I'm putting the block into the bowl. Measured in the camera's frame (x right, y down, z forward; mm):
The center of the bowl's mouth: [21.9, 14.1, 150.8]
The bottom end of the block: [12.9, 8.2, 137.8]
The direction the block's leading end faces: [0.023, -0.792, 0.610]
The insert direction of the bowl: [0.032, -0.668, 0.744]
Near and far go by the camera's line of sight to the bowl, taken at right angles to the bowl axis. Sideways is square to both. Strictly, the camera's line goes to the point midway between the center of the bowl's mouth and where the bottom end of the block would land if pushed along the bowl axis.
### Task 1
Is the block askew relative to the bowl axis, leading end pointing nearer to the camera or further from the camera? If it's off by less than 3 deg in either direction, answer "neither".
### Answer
Nearer
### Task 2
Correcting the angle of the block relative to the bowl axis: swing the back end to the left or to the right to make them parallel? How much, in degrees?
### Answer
1 deg right
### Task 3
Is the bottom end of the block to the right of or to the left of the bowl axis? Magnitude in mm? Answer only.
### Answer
7 mm left
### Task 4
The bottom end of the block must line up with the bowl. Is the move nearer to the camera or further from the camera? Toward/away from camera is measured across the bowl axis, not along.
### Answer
Further
